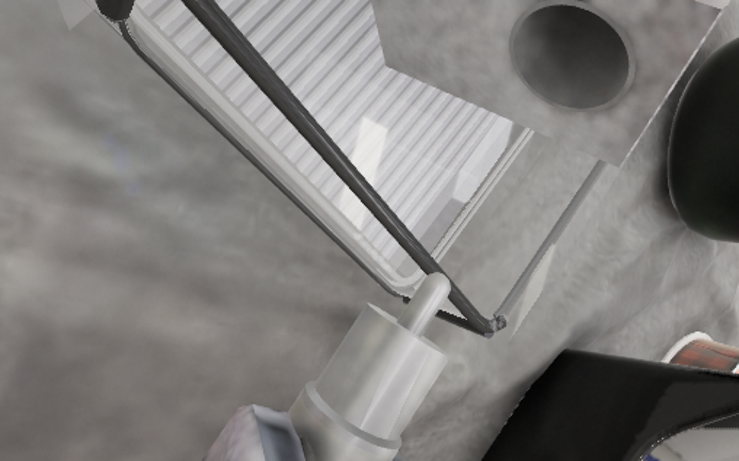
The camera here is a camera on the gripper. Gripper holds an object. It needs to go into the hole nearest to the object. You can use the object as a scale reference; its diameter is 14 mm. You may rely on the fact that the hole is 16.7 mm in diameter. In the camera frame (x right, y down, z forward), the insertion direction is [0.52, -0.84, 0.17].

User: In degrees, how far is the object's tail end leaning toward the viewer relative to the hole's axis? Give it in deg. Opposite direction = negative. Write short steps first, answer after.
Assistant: If it were straight, the object would be seen about 77° from end-on
It's seen about 85° from end-on
Its tail end leans 85 - 77 = 8° away from the viewer, so its leading end points toward the viewer
Answer: -8
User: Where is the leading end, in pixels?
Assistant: [444, 274]
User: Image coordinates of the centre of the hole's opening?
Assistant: [567, 62]
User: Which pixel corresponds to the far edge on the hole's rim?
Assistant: [545, 98]
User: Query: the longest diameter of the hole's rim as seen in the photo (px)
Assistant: 121
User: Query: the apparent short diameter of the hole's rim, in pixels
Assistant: 97
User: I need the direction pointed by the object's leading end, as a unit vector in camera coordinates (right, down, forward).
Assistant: [0.54, -0.84, 0.03]
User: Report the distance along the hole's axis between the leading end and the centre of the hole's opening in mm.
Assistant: 35.2 mm
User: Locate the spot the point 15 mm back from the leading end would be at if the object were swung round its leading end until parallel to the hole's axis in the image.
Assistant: [380, 378]
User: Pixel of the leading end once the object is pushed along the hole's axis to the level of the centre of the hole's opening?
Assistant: [572, 65]
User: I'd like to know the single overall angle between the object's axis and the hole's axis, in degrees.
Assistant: 8
